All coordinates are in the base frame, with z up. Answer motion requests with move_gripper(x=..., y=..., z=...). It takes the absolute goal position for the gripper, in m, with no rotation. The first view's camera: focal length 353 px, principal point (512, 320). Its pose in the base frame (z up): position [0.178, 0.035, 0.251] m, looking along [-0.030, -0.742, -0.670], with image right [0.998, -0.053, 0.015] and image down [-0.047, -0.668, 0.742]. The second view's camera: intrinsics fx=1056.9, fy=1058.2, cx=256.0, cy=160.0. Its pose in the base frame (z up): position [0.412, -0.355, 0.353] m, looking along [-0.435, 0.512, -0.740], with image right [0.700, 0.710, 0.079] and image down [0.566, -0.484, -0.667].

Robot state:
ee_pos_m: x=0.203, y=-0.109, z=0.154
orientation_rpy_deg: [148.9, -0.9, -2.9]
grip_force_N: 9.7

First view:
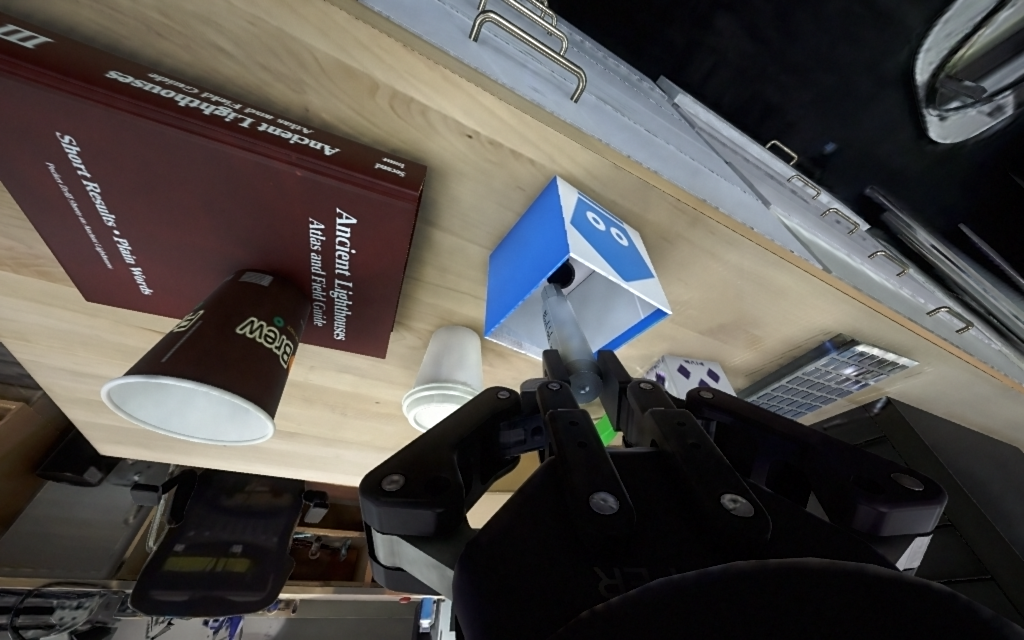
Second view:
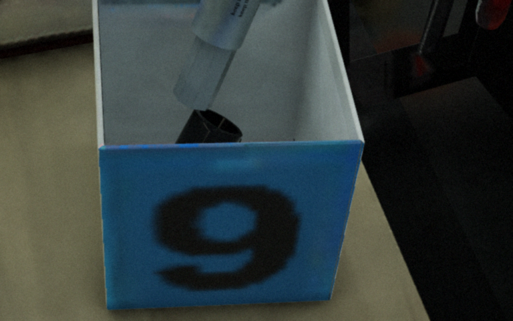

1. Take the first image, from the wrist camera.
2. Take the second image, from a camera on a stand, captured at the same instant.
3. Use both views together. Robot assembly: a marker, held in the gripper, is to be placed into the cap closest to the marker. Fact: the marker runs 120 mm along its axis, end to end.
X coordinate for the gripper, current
0.203

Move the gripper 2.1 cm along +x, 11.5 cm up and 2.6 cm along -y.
move_gripper(x=0.224, y=-0.135, z=0.269)

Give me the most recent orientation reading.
[148.9, -0.9, -2.9]

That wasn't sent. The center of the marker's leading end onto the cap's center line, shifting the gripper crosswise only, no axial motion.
move_gripper(x=0.211, y=-0.098, z=0.146)
